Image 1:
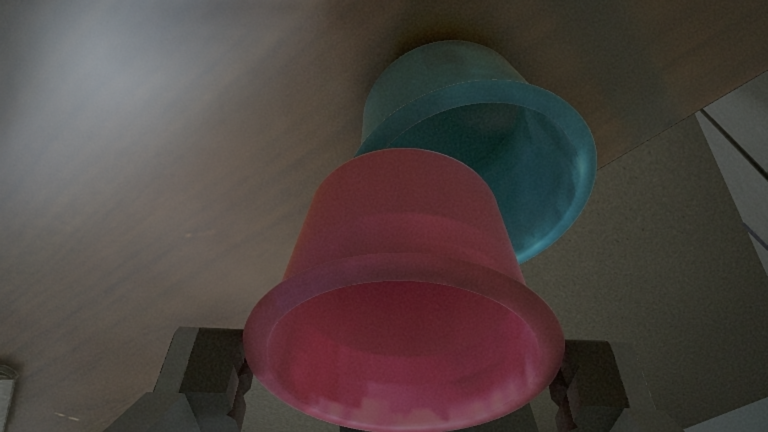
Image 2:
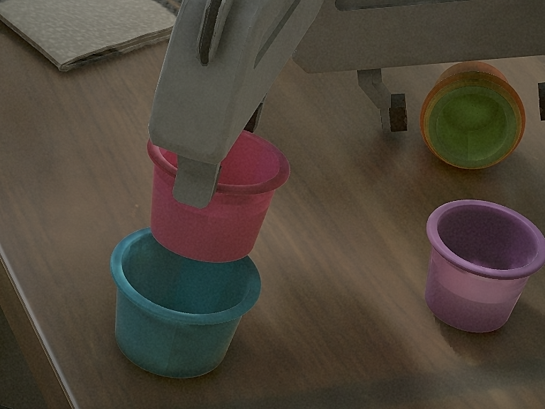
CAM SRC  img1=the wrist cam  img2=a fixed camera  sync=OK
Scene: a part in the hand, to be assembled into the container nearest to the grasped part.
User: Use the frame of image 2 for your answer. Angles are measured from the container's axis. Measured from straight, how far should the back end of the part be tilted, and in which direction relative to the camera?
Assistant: 8°, toward the camera
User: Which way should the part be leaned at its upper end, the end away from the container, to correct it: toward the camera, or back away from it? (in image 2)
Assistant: Toward the camera
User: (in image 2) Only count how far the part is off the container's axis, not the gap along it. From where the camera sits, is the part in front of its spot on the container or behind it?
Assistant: behind
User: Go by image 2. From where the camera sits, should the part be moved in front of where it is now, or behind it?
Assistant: in front
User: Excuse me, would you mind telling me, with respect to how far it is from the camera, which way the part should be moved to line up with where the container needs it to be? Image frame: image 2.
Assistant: Nearer the camera
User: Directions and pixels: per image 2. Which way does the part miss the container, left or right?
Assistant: right
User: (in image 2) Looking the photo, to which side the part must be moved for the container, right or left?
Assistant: Left
